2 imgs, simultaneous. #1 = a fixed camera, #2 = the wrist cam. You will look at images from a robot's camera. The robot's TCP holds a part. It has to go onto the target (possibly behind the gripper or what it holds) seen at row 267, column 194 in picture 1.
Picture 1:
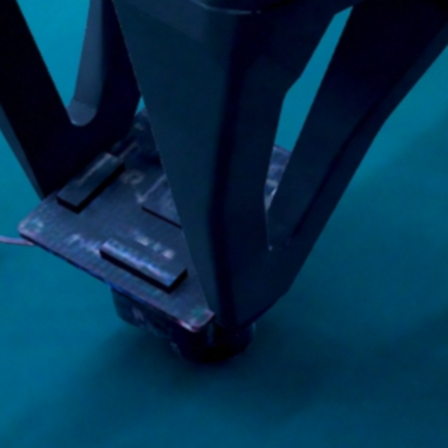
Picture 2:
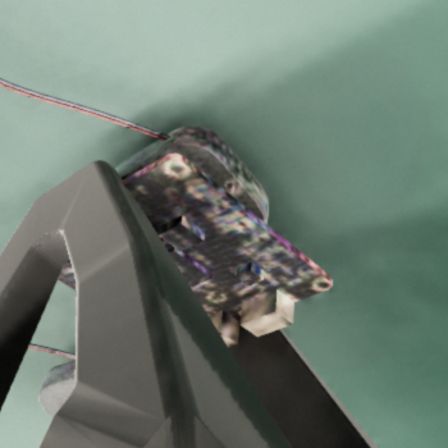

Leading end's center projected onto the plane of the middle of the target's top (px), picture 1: x=193, y=269
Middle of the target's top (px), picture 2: x=186, y=212
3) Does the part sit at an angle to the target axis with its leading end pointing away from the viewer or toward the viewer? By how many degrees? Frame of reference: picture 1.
Away, 13°
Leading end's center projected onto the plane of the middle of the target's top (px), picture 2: x=185, y=213
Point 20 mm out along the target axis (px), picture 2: x=165, y=289
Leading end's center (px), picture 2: x=173, y=258
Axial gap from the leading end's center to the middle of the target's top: 12.1 mm
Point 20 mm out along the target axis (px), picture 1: x=171, y=168
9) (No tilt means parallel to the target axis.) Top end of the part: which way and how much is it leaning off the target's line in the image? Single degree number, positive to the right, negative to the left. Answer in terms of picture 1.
2°
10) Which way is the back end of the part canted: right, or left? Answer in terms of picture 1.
It's canted right.
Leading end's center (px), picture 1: x=180, y=209
